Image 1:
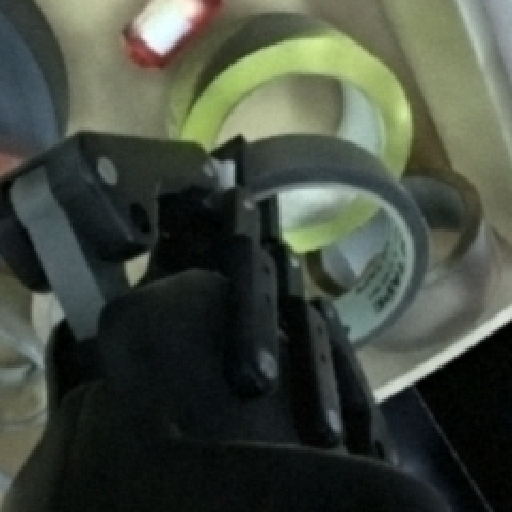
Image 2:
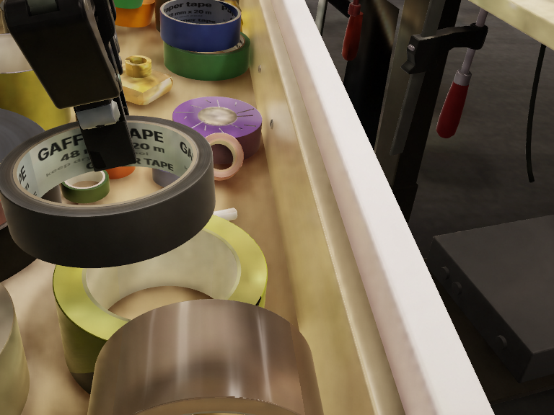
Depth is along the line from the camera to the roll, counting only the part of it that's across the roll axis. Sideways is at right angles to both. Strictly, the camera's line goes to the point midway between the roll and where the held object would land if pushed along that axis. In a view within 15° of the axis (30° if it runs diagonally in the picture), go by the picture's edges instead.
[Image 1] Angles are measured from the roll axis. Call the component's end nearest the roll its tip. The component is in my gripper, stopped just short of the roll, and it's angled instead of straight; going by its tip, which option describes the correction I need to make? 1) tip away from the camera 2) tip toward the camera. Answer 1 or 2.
2
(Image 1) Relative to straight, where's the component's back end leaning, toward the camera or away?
It's leaning toward the camera.
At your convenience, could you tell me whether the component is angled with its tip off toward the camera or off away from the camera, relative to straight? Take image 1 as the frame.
Away
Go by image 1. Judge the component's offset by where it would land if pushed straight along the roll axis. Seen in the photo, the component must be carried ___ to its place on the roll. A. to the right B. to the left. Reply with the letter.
A
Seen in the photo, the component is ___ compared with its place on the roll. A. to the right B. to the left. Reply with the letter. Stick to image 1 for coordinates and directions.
B
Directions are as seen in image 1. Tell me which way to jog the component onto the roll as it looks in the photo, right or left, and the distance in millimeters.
Right, 20 millimeters
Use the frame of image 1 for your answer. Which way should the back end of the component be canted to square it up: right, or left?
It should be canted right.
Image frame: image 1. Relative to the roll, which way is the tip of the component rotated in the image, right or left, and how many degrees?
Right, 4 degrees
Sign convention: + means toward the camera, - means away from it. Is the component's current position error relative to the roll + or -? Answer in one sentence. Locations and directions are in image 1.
The error is -.
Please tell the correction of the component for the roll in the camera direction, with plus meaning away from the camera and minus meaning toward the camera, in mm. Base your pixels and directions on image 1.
-6 mm
